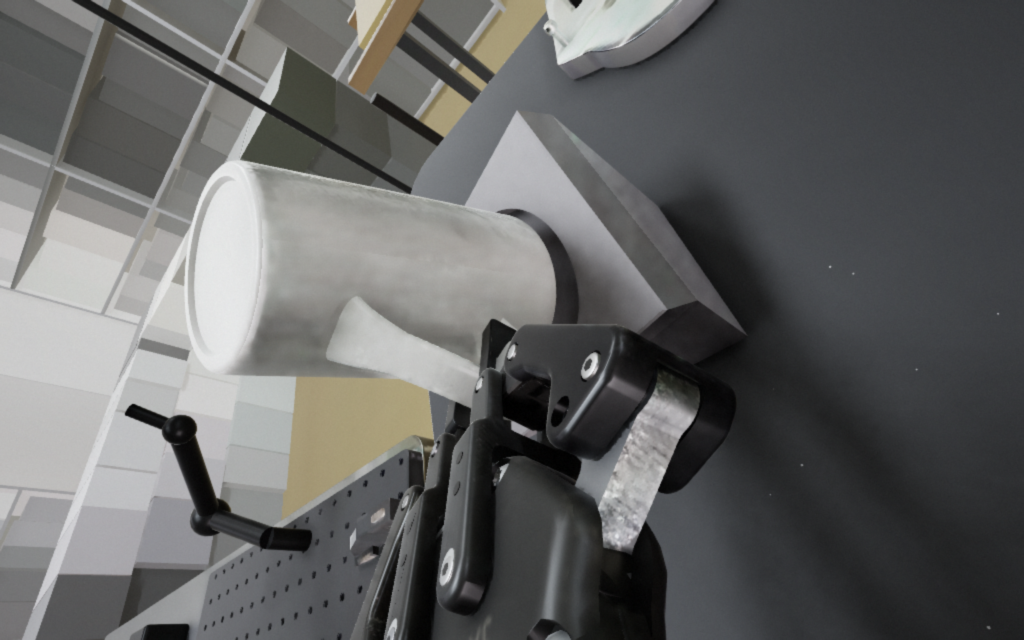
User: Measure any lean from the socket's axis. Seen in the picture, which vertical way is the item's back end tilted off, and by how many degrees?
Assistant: Up, 12°

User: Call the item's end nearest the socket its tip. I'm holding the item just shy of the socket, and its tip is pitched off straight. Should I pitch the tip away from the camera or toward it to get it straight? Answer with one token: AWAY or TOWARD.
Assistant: TOWARD
